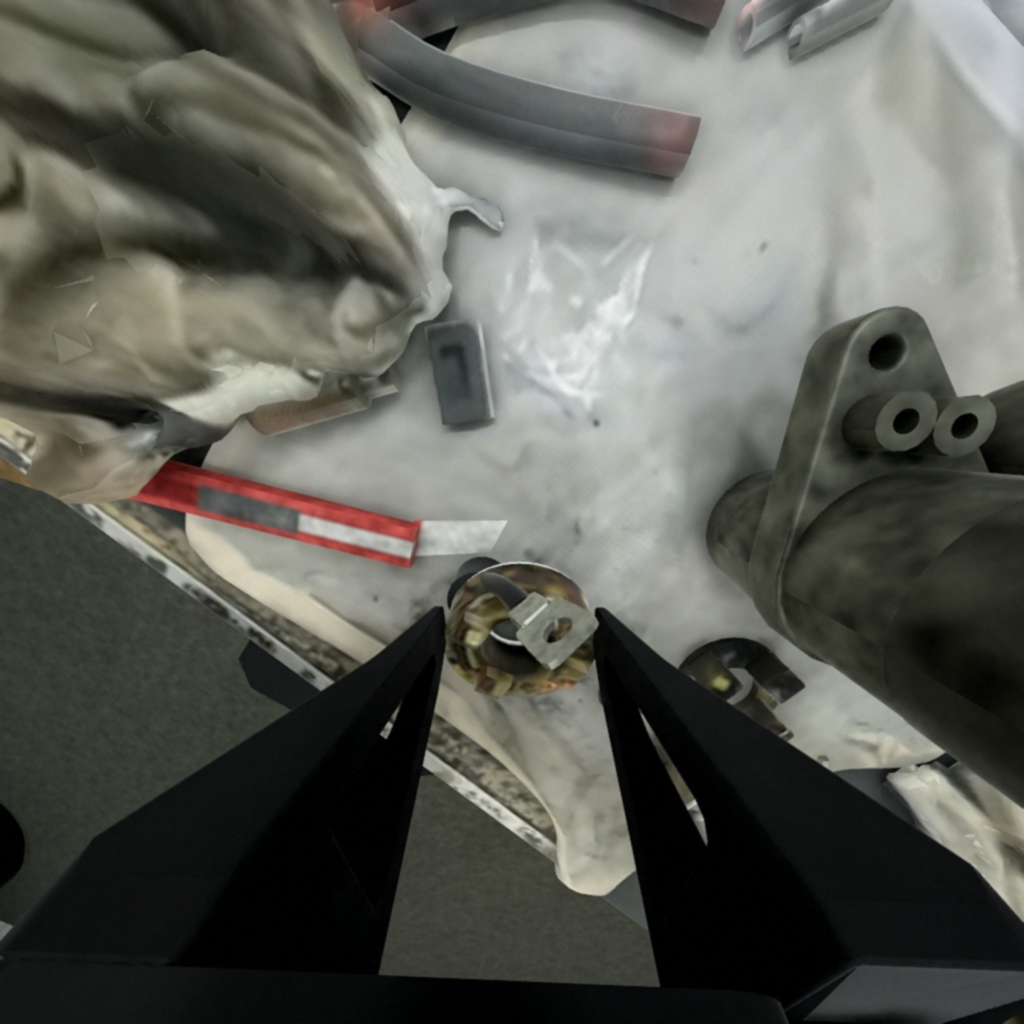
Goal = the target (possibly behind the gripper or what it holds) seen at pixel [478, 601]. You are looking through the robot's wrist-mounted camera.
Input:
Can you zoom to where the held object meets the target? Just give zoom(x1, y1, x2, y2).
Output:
zoom(290, 410, 710, 830)
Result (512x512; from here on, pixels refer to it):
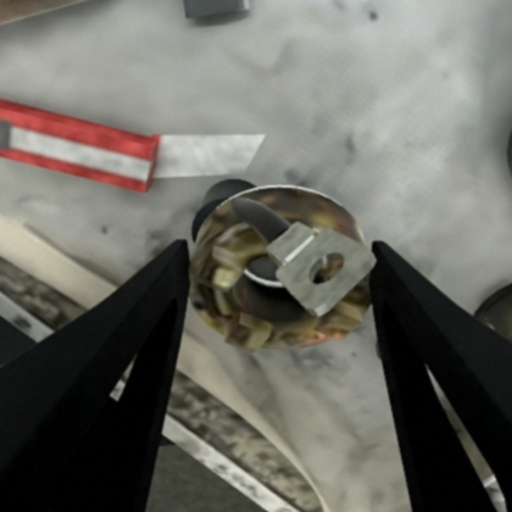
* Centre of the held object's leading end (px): [280, 251]
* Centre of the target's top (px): [229, 232]
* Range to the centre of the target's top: 13.7 cm
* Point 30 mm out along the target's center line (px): [215, 291]
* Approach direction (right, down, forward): [0.02, -0.24, 0.97]
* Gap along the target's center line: 8 mm
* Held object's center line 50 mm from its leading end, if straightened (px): [281, 395]
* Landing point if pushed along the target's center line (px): [280, 237]
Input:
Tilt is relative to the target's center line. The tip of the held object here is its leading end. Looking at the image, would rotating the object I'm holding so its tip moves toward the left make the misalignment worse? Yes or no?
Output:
Yes
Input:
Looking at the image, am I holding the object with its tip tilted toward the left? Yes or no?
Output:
Yes
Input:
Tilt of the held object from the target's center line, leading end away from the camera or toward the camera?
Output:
Toward
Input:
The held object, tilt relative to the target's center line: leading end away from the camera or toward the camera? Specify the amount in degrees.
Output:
Toward, 13°
